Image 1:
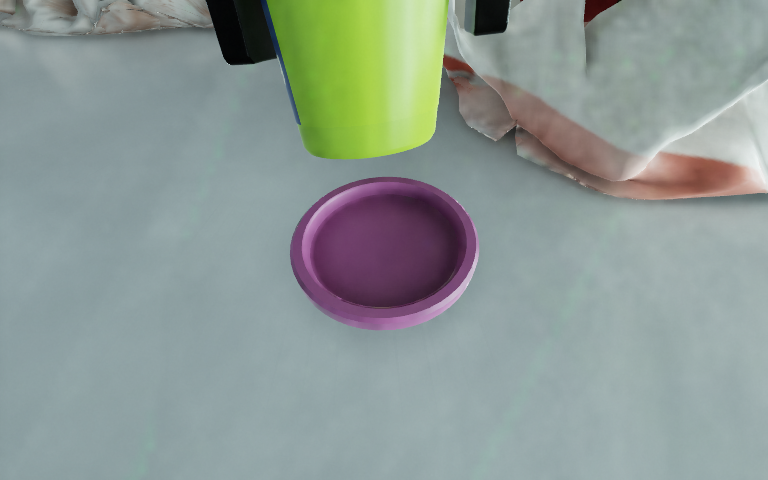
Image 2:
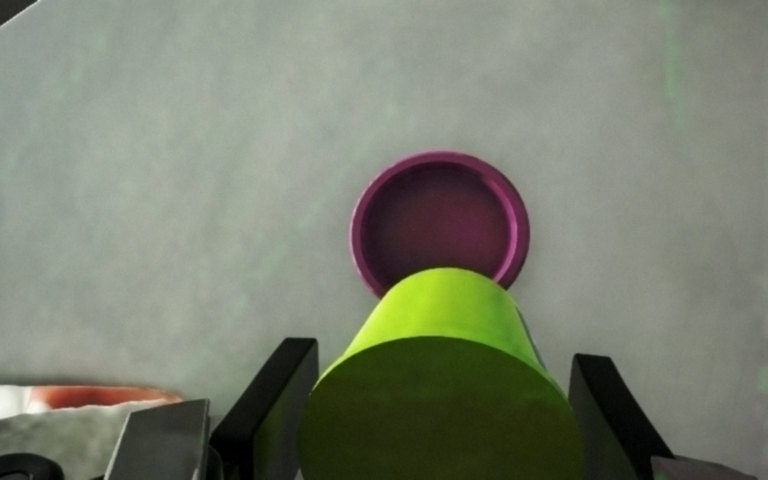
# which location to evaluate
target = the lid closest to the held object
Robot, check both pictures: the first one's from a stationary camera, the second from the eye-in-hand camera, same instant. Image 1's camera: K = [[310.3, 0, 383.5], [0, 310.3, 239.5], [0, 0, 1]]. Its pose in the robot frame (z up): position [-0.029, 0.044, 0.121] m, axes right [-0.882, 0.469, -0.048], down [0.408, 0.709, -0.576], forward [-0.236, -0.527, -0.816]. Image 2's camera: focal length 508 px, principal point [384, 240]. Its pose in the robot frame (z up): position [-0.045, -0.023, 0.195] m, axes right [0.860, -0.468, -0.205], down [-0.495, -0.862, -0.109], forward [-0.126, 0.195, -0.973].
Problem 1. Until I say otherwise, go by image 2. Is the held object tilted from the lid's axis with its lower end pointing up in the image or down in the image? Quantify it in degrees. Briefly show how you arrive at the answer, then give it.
Lower end at [447, 332]
30 mm back along its center line: [446, 400]
If it were straight, that would be at [434, 342]
The difference has a component of 58.7 px down in the image
At about 5.22 px/mm, that's 58.7 / 5.22 = 11.2 mm
Its back end leans asin(11.2 / 30) = 22° that way, so its lower end points up in the image
Final answer: up, 22°
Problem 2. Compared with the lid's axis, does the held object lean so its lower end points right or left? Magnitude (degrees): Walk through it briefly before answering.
Lower end at [447, 332]
30 mm back along its center line: [446, 400]
If it were straight, that would be at [434, 342]
The difference has a component of 10.2 px right
At about 5.12 px/mm, that's 10.2 / 5.12 = 2.0 mm
Its back end leans asin(2.0 / 30) = 4° that way, so its lower end points left
Final answer: left, 4°
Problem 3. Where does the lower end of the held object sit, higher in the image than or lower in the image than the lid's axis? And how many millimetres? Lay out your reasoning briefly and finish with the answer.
Lower end at [447, 332], lid at [436, 233]
Gap along the axis ≈ 11.3 mm
Pushed straight in, it lands at [450, 329]
Its miss has a component of 96.6 px down in the image
Scale that way ≈ 3.61 px/mm
Offset = 96.6 / 3.61 = 26.8 mm
Final answer: lower, 26.8 mm
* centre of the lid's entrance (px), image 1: [383, 236]
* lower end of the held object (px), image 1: [369, 139]
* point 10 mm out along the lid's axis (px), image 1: [381, 212]
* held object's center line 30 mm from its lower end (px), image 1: [353, 12]
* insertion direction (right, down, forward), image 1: [0.05, 0.58, 0.82]
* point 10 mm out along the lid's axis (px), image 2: [432, 228]
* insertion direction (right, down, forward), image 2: [0.20, 0.11, 0.97]
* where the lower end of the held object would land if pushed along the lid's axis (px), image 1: [372, 169]
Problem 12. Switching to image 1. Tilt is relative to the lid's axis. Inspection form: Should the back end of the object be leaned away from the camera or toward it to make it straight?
The back end should be leaned 22° toward the camera.
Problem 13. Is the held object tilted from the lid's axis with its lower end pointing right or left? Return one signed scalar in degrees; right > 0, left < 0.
2
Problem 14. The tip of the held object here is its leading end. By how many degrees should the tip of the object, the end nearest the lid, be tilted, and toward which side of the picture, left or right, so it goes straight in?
2° to the left
